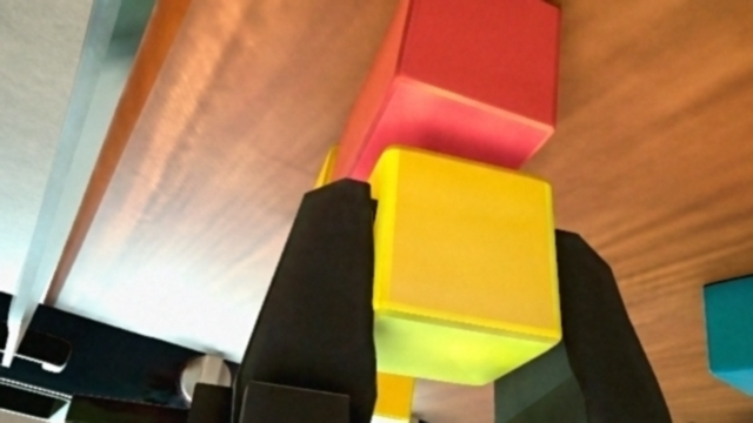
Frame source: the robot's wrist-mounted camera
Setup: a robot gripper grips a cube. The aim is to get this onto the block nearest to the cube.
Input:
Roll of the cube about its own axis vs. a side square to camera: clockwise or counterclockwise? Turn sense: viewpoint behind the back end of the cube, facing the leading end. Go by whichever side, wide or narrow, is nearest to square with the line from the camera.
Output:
clockwise
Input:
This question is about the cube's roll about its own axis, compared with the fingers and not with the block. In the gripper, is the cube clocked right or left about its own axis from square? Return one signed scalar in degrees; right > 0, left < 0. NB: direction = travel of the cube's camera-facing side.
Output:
-1.3
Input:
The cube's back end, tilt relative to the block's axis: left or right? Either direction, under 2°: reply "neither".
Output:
right
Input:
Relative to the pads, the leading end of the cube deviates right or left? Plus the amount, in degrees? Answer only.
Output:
left, 0.2°
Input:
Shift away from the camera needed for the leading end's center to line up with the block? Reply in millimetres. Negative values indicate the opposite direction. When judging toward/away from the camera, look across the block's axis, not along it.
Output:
9
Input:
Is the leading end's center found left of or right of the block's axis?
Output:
right
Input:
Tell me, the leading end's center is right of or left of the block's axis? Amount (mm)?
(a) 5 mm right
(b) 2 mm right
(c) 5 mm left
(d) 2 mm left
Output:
a
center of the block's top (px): (416, 190)
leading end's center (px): (441, 199)
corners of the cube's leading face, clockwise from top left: (386, 136), (555, 175), (483, 247), (344, 220)
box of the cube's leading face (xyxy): [344, 136, 555, 247]
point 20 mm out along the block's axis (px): (401, 280)
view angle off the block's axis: 58.7°
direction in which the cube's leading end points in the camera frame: [0.07, -0.86, 0.50]
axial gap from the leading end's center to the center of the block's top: 7 mm
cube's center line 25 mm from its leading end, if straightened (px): (422, 328)
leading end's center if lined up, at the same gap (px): (411, 219)
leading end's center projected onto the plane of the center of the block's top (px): (446, 168)
